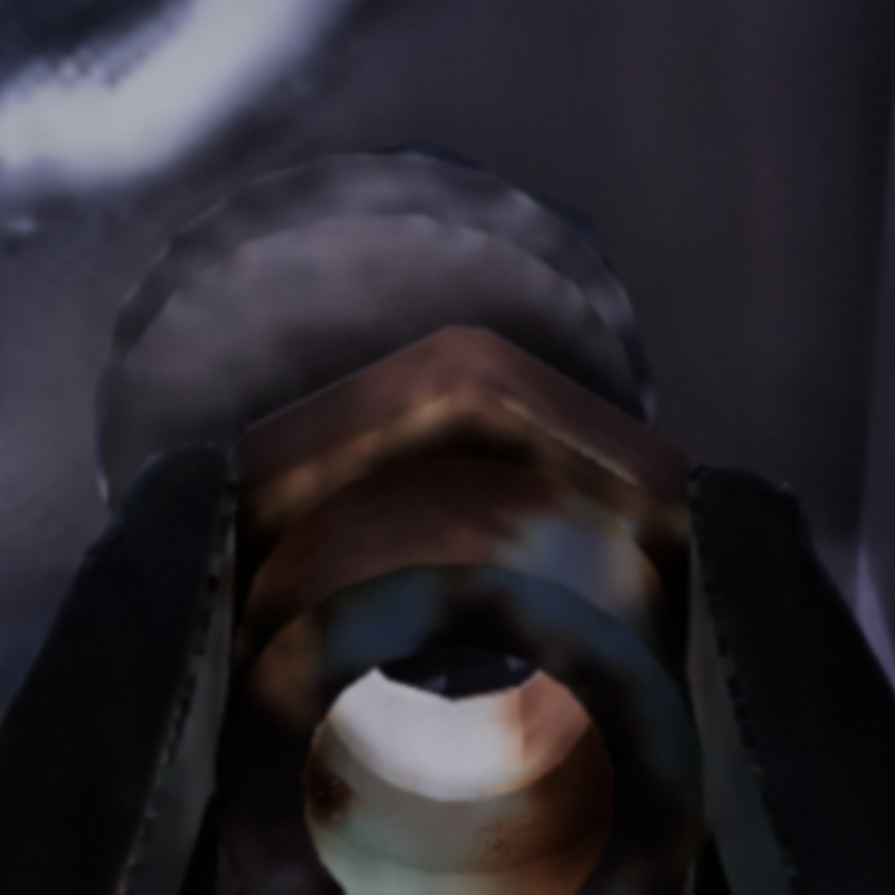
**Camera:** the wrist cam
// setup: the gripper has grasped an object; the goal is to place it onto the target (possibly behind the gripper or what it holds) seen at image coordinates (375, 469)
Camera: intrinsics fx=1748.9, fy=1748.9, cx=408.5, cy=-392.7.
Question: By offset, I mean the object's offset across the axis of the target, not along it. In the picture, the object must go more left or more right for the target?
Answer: More left
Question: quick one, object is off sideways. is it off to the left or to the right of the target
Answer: to the right
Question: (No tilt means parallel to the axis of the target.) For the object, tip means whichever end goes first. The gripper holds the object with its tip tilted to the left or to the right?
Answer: The tip is tilted to the right.
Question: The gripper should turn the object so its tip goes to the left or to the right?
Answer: So the tip goes to the left.
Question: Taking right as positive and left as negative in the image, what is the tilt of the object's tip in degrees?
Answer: 3°
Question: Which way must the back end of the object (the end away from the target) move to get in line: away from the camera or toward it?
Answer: Away from the camera
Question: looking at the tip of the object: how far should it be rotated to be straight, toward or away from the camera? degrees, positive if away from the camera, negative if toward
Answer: -7°
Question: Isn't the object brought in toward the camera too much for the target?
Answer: No
